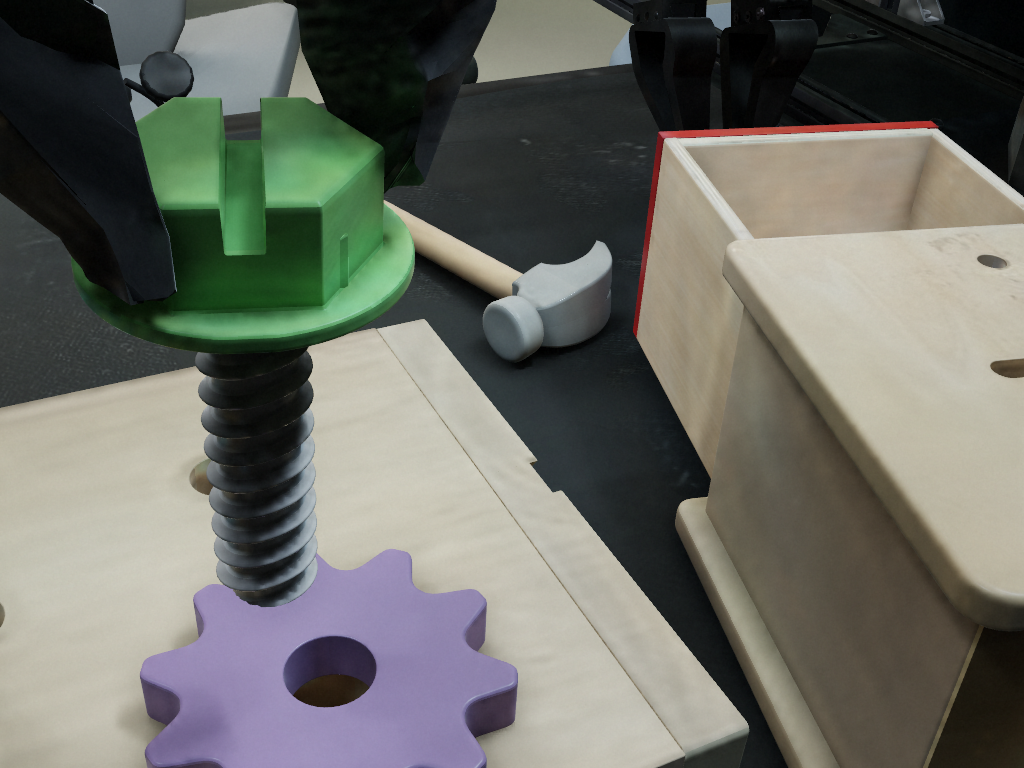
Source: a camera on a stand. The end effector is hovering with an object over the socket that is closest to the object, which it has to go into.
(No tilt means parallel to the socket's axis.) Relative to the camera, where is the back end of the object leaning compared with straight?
Toward the camera
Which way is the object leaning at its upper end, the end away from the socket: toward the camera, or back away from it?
Toward the camera
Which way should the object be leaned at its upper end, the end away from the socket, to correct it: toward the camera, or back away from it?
Back away from it
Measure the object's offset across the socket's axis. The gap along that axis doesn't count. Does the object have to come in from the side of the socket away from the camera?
No
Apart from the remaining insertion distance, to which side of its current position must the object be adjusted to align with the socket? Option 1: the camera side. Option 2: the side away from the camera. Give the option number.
2
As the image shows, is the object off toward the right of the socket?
No
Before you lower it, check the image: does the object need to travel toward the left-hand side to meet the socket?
No
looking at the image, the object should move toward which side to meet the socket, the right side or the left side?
the right side
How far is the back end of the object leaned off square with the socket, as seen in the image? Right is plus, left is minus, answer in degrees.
1.6°
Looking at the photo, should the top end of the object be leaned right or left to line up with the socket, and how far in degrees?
Left, 1.6°
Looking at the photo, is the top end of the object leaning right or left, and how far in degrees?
Right, 1.6°
